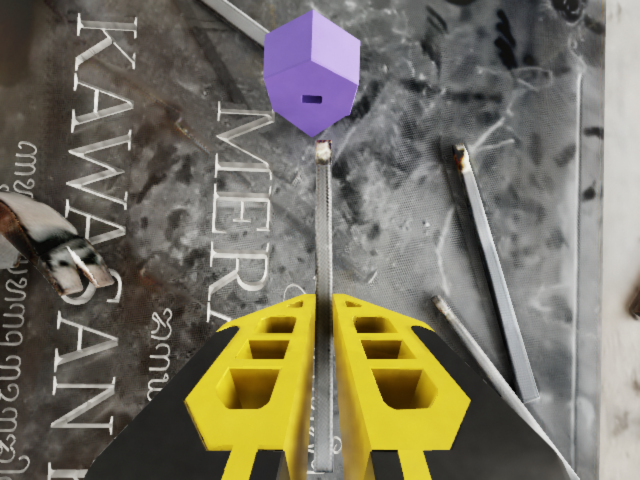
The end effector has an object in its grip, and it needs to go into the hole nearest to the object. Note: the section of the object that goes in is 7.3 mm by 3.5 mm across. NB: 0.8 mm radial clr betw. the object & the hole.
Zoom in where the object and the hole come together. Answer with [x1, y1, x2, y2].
[250, 80, 380, 210]
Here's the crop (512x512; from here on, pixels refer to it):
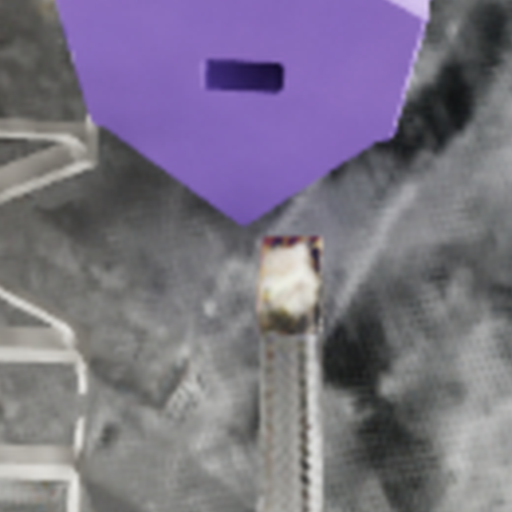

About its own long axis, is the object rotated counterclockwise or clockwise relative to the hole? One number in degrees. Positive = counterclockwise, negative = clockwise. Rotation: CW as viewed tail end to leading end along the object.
1

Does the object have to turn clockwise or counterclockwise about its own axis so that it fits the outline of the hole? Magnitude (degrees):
clockwise, 1 degree

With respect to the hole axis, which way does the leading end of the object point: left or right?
left

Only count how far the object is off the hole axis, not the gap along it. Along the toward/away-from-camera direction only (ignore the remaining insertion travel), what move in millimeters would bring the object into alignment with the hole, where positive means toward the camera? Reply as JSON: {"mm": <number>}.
{"mm": 3}

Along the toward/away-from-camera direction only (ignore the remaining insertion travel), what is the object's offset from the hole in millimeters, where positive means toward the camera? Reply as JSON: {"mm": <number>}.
{"mm": -3}

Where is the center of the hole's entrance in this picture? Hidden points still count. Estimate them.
[242, 76]

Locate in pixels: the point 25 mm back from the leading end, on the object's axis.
[291, 464]

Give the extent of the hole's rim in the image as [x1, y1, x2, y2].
[198, 58, 285, 93]

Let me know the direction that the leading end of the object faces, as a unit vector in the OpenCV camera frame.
[0.00, -1.00, 0.04]

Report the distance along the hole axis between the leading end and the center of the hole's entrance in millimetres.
16 mm

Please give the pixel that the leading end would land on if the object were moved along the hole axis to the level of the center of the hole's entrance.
[295, 95]

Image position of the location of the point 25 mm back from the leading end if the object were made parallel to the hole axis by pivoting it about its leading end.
[283, 465]

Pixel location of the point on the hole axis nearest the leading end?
[237, 223]
